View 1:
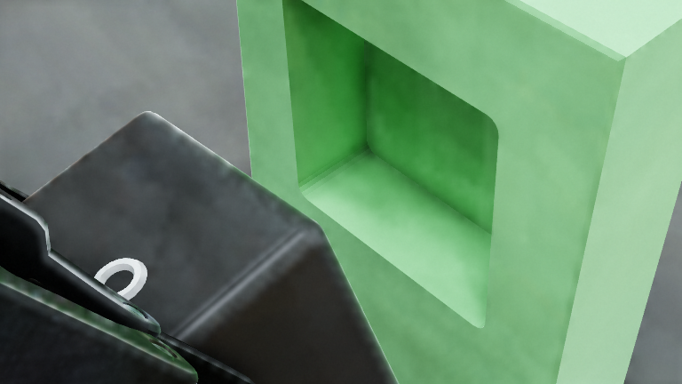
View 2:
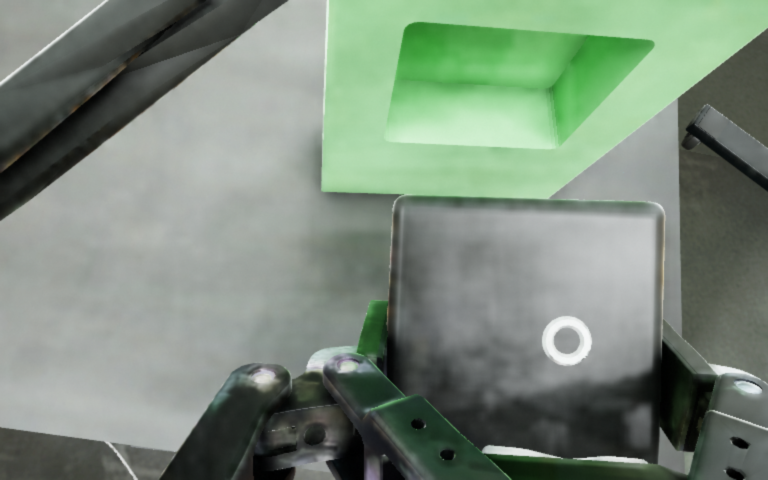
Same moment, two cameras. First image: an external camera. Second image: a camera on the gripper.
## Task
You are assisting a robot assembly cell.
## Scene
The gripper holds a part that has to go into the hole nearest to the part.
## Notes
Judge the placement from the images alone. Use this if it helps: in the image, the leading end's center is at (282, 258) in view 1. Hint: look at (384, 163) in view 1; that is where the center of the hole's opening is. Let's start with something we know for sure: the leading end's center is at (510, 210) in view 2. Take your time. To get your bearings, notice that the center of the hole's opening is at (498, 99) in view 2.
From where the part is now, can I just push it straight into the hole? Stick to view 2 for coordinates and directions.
Not yet. Swing the part's back end 6 degrees right and 11 degrees closer to the camera, pivoting on its leading end. Twist it 11 degrees clockwise, as seen from its back end. Shift the part 1.1 mm left and 6.1 mm closer to the camera. Then guide it straight in.
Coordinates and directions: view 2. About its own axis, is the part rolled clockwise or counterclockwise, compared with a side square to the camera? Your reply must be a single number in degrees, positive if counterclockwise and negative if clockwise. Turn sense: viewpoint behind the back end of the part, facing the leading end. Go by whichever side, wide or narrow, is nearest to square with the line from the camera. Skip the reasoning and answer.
-10
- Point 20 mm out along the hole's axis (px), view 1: (329, 200)
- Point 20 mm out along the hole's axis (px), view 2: (502, 152)
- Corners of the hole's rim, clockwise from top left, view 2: (407, 20), (669, 41), (555, 149), (376, 141)
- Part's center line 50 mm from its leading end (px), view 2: (506, 359)
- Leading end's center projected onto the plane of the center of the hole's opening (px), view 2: (502, 107)
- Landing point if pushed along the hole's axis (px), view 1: (392, 183)
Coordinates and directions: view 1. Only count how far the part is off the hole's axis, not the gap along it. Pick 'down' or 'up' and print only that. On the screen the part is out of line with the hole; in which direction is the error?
down
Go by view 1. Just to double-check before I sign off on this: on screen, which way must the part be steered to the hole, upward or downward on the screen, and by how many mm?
Upward, 5.8 mm
